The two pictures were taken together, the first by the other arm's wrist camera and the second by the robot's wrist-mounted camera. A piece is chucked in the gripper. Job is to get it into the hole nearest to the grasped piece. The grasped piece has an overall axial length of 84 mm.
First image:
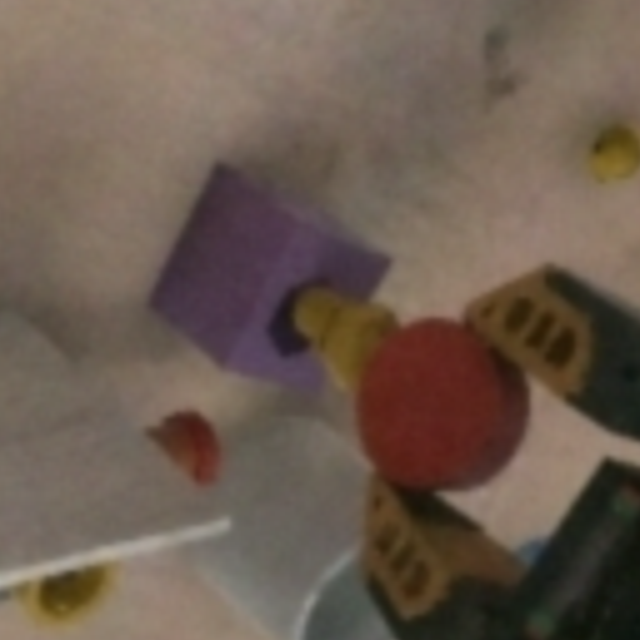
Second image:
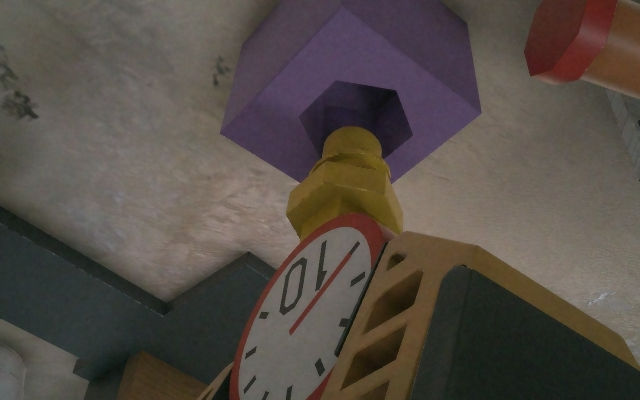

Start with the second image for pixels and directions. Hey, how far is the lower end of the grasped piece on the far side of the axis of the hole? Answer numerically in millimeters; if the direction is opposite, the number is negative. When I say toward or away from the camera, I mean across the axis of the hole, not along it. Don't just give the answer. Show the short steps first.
The second image: leading end at (353, 145), hole at (356, 125)
The first image: leading end at (309, 306), hole at (304, 317)
Let g be the gap along the axis, d the offset away from the second image's camera, and s the offset to the right in the second image
s ≈ -0.6 mm
In the second image it looks 5.1 mm out along the axis: 0.63 g + 0.78 d = 5.1
In the first image it looks -0.7 mm out along the axis: 0.76 g - 0.51 d - 0.39 s = -0.7
Solving: g = 2.0 mm, d = 4.9 mm
=> 4.9

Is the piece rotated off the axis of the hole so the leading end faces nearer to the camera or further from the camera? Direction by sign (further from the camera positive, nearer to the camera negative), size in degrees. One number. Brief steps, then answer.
Leading end at (353, 145)
50 mm back along its center line: (336, 297)
If it were straight, that would be at (346, 301)
The difference has a component of 3.6 px nearer to the camera
At about 2.89 px/mm, that's 3.6 / 2.89 = 1.2 mm
Its back end leans asin(1.2 / 50) = 1° that way, so its leading end points further from the camera
=> 1

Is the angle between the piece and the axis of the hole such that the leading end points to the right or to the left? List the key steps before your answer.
Leading end at (353, 145)
50 mm back along its center line: (336, 297)
If it were straight, that would be at (346, 301)
The difference has a component of 10.1 px to the left
At about 4.78 px/mm, that's 10.1 / 4.78 = 2.1 mm
Its back end leans asin(2.1 / 50) = 2° that way, so its leading end points to the right
=> Right
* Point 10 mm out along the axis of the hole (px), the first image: (324, 333)
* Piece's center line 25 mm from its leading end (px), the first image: (363, 347)
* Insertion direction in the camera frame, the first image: [-0.60, -0.62, 0.50]
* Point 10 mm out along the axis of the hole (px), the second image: (355, 151)
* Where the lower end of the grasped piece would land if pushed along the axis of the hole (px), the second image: (353, 140)
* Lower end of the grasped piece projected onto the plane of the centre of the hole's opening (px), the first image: (305, 303)

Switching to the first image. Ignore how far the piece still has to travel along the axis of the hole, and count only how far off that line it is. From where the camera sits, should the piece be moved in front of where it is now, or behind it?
behind

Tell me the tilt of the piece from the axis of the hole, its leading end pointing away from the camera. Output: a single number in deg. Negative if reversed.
-3
